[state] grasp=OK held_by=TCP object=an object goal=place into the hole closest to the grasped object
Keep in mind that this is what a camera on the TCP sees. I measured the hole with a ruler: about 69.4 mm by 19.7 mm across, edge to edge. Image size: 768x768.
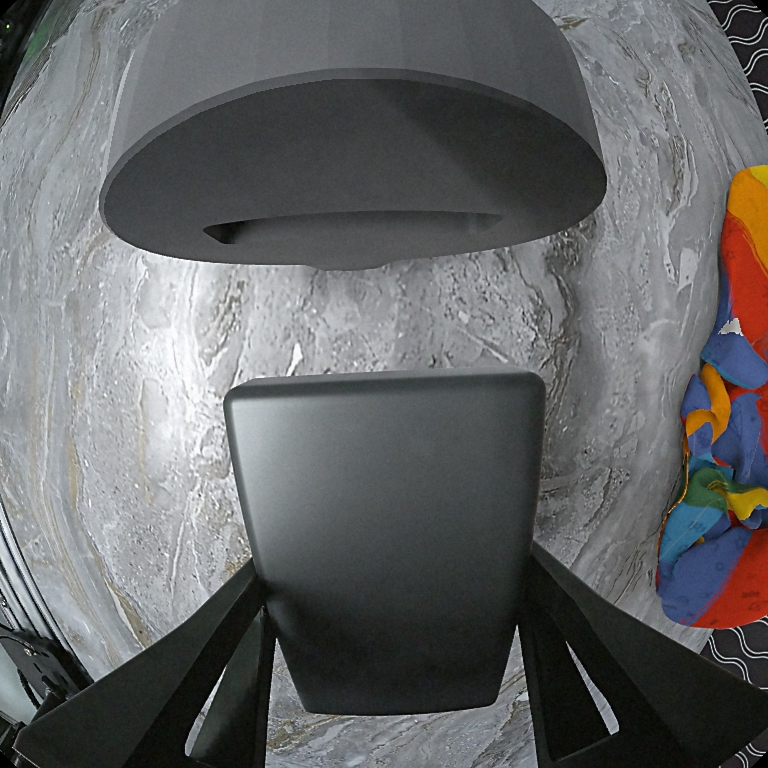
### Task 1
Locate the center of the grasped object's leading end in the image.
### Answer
(382, 374)

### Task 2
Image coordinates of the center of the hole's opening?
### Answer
(353, 223)

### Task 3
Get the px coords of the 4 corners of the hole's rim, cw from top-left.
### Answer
(197, 227), (509, 215), (479, 234), (224, 245)

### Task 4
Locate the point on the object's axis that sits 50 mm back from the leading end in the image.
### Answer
(392, 567)

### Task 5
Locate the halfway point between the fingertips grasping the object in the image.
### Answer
(393, 573)

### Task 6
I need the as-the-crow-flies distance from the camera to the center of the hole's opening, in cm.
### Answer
8.9 cm

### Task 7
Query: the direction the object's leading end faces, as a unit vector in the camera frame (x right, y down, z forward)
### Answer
[-0.05, -0.98, -0.17]

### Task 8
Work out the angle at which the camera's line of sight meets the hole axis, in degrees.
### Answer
74°

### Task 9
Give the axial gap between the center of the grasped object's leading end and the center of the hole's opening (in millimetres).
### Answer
35.1 mm

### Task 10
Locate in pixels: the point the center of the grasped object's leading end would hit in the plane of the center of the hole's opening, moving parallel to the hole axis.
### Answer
(375, 212)

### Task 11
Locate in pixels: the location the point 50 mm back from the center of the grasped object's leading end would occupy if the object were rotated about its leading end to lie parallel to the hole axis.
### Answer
(392, 568)

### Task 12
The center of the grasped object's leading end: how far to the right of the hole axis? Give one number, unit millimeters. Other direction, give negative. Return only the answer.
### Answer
+4.9

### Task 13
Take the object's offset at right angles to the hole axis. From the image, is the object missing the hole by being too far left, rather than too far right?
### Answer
No

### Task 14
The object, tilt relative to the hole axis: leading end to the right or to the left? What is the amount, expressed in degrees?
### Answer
0°

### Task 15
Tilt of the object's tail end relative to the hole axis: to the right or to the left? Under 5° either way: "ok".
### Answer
ok

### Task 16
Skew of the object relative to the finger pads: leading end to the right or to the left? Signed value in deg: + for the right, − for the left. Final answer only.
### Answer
0

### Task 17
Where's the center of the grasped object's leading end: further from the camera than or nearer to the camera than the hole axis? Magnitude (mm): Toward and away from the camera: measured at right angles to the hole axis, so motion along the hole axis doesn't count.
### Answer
Nearer, 8.3 mm

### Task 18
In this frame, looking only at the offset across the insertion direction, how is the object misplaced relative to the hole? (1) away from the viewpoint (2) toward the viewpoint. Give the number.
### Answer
2

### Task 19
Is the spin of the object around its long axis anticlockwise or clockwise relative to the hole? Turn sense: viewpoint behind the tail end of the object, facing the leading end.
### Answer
Anticlockwise

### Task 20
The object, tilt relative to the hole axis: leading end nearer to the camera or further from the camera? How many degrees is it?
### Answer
Nearer, 1°

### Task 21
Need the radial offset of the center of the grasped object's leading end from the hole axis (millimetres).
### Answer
9.6 mm
